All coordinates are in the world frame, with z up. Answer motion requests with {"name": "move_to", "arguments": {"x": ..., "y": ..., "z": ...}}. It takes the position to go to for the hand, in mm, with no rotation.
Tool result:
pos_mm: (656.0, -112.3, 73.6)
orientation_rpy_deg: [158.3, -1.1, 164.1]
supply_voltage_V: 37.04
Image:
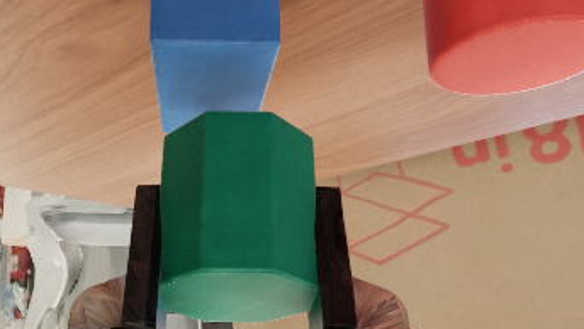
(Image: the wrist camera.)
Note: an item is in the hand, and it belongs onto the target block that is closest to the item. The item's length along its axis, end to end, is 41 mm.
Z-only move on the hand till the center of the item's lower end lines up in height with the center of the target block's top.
{"name": "move_to", "arguments": {"x": 656.0, "y": -112.3, "z": 58.2}}

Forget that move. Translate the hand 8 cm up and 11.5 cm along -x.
{"name": "move_to", "arguments": {"x": 541.0, "y": -112.3, "z": 153.6}}
